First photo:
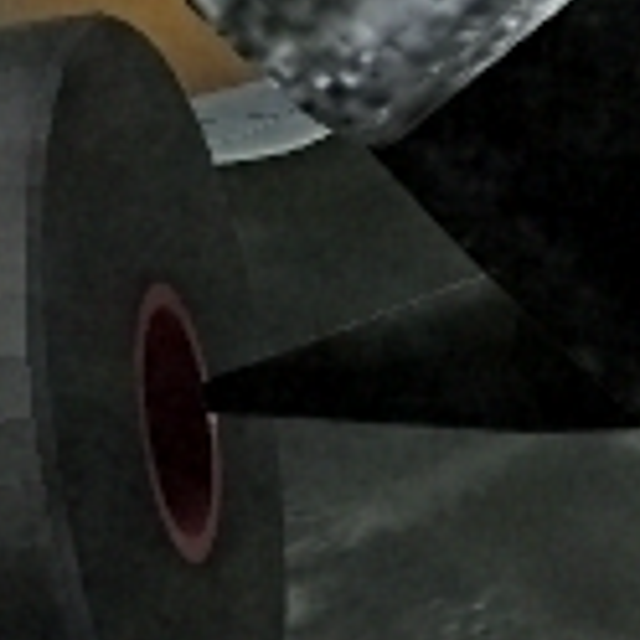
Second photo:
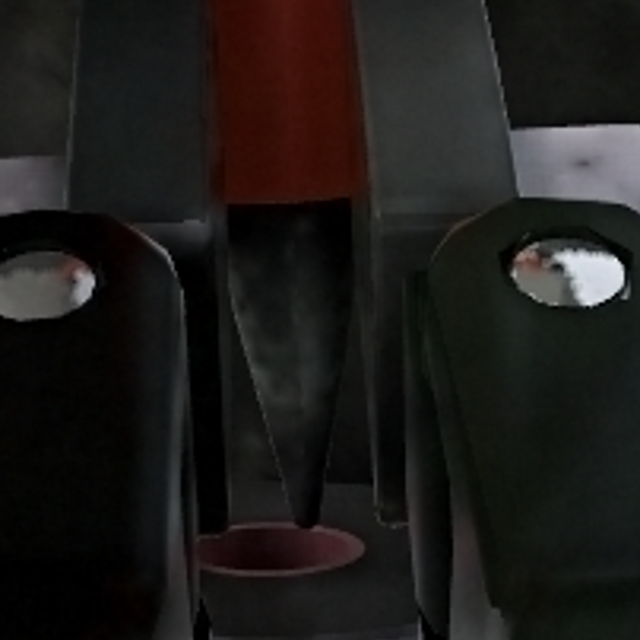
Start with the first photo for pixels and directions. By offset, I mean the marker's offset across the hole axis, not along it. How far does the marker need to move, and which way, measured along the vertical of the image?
0.9 mm toward the bottom
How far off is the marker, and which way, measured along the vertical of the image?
0.9 mm toward the top
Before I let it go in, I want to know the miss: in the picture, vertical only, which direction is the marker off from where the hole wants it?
Up
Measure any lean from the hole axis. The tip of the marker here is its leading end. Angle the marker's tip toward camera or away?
away
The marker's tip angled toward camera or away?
toward
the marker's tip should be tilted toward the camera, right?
no
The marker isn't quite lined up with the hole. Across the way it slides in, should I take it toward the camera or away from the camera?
away
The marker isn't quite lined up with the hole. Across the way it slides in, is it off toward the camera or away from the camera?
toward
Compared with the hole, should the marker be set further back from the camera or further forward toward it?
Further back
